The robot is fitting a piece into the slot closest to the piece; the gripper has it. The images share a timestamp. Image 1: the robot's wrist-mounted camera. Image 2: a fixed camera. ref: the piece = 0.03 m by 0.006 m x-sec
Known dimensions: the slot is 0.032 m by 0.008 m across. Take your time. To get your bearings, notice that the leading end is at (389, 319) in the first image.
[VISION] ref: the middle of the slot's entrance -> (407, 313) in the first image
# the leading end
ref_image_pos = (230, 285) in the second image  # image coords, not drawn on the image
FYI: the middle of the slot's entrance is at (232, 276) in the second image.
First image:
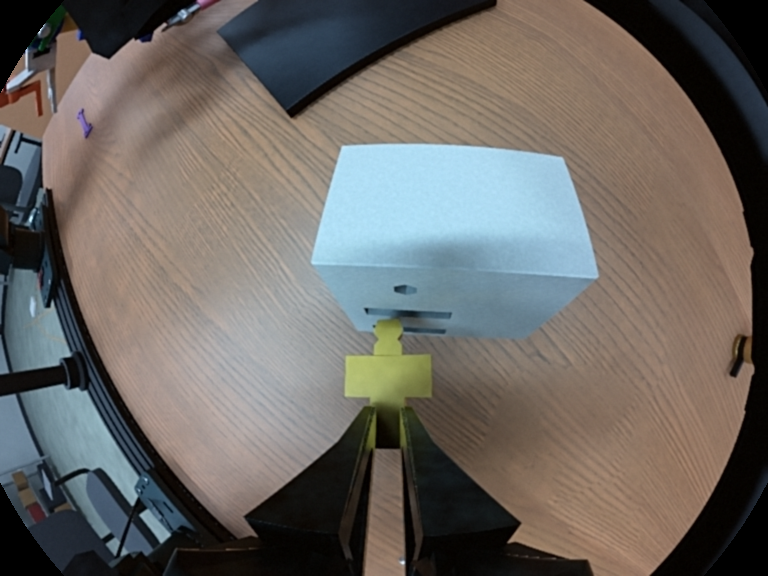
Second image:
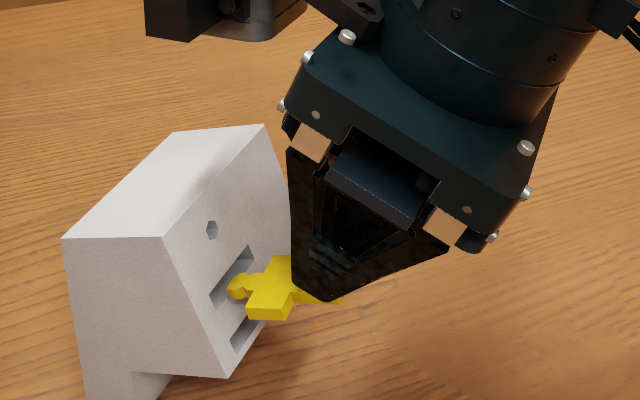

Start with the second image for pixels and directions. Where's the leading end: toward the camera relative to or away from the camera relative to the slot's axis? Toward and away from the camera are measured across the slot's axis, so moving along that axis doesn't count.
Toward

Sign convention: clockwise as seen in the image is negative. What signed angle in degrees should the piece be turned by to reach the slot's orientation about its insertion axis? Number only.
-2

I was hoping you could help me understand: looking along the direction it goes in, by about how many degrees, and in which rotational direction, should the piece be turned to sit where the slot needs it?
2° clockwise
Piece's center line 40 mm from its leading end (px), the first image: (388, 431)
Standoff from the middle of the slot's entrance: 3.1 mm

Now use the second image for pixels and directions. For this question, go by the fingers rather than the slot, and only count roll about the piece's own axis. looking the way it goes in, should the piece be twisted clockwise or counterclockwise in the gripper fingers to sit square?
clockwise

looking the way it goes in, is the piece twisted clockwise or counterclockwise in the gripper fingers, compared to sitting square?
counterclockwise
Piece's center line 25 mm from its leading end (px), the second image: (290, 286)
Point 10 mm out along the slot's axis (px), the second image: (254, 276)

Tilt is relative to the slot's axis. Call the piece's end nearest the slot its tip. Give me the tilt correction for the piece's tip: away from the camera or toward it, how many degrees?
Away from the camera, 6°

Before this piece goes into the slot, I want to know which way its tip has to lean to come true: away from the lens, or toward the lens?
Away from the lens
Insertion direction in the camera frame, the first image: [0.10, -0.91, 0.39]
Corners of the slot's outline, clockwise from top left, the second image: (248, 243), (254, 260), (216, 311), (208, 294)
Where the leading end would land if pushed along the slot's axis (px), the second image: (223, 285)
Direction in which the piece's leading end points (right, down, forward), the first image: [0.01, -0.94, 0.34]
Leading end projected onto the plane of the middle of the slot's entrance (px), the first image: (389, 311)
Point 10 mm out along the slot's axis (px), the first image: (405, 340)

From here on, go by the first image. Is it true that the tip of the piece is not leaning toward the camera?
No
